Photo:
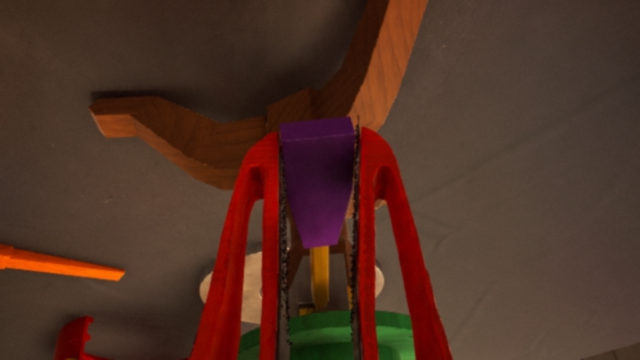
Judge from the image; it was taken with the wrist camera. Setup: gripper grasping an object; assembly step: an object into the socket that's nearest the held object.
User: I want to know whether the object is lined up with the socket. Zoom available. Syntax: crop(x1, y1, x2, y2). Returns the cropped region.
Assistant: crop(270, 230, 370, 330)
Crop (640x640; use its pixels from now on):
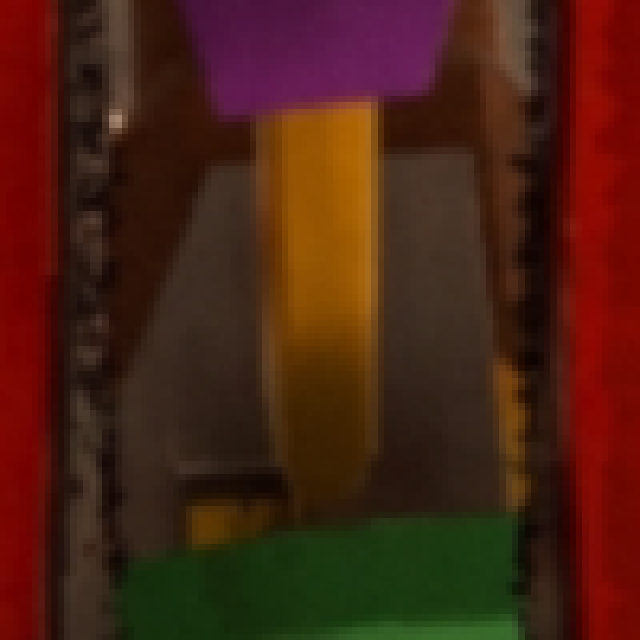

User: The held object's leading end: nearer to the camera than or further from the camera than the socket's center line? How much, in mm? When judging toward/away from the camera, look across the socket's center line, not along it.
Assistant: further, 2.0 mm

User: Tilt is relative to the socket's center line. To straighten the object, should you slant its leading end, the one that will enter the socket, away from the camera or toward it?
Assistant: away

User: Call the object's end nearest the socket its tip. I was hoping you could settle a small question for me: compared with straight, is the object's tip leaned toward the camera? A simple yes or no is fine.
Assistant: Yes

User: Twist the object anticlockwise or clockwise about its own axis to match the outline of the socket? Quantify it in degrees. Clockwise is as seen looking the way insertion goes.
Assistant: clockwise, 4°
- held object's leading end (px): (322, 464)
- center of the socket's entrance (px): (244, 522)
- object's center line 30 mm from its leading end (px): (315, 108)
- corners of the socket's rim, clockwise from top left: (181, 470), (298, 462), (307, 575), (188, 583)
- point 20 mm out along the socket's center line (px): (239, 355)
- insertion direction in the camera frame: [-0.01, 0.57, 0.82]
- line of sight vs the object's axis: 30°
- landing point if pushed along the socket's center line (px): (322, 483)
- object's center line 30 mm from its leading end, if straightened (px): (327, 189)
